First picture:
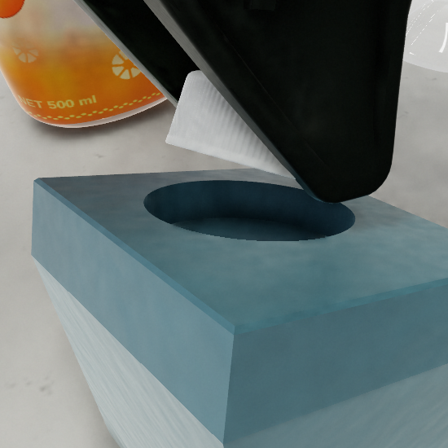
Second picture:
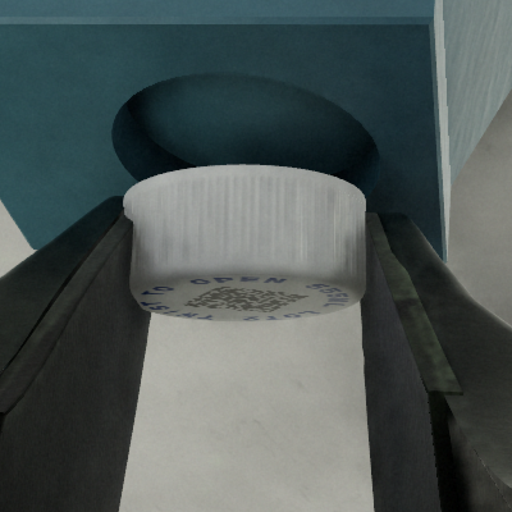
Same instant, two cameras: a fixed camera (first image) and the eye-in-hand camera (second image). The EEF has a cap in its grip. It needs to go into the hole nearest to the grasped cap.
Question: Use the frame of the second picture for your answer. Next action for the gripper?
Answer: Tilt the cap's back end 8.7° to the left and 13.8° toward the viewer, pivoting on its leading end. Then push it straight in.
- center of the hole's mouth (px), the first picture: (253, 207)
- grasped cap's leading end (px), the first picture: (256, 168)
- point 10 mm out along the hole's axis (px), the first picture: (259, 149)
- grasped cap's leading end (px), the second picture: (245, 202)
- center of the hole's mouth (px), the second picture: (245, 157)
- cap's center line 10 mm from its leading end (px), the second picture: (244, 280)
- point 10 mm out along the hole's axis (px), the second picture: (234, 223)
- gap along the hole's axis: 6.6 mm
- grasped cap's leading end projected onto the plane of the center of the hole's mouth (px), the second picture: (252, 158)
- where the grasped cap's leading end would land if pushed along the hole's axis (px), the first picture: (253, 205)

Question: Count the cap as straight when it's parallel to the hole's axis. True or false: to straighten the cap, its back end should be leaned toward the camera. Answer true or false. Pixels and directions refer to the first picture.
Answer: true

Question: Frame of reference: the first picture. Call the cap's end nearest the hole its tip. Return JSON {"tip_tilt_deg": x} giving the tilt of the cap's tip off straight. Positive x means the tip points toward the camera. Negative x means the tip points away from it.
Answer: {"tip_tilt_deg": 12.9}
